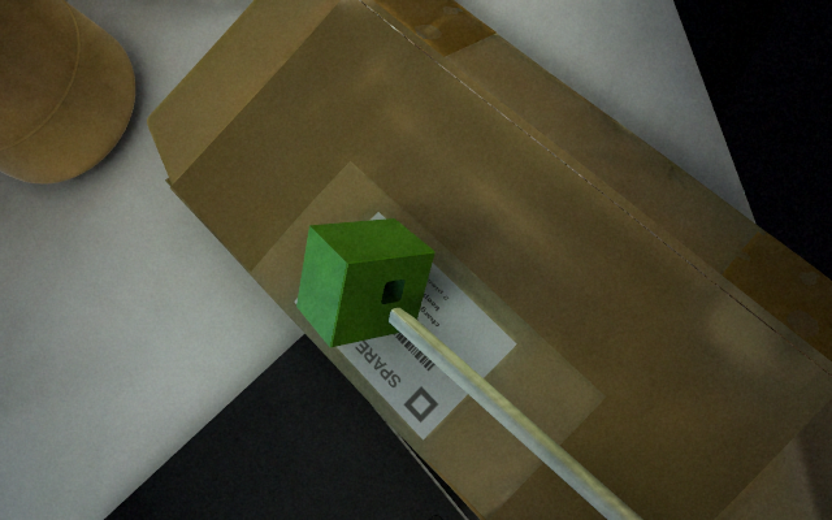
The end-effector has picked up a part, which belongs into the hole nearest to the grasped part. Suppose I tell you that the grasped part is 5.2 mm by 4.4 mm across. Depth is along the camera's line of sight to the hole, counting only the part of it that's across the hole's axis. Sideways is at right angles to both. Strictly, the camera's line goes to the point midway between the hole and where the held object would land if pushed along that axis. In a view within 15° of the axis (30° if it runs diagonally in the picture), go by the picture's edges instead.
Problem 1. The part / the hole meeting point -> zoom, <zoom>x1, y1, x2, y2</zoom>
<zoom>300, 230, 440, 370</zoom>
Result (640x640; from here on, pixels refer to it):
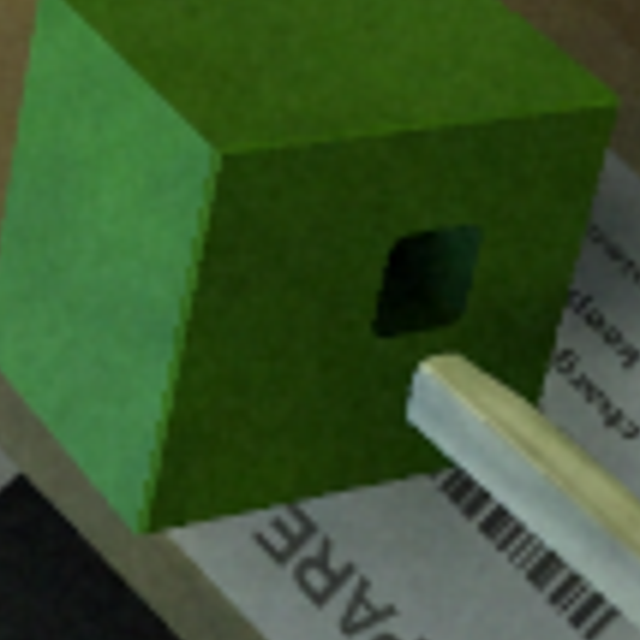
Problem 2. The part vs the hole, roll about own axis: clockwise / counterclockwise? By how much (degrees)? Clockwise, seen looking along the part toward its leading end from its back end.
Can't tell exactly from this view: somewhere between 17° clockwise and 12° counterclockwise. A closer look or another angle would help.
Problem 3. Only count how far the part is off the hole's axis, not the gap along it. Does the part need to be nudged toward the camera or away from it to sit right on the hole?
Away from it
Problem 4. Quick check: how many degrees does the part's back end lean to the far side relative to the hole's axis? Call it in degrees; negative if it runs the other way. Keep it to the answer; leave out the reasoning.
6
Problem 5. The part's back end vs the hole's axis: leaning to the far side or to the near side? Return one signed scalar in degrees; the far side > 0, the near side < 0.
6
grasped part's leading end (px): (429, 382)
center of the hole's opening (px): (427, 281)
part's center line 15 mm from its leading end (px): (575, 512)
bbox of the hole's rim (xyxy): [368, 221, 487, 341]
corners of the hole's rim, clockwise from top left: (392, 236), (487, 221), (461, 324), (368, 341)
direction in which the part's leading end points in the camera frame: [-0.64, -0.50, 0.58]
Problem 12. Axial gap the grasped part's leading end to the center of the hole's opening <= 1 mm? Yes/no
no
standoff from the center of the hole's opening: 8.1 mm
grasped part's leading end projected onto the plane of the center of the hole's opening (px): (365, 318)
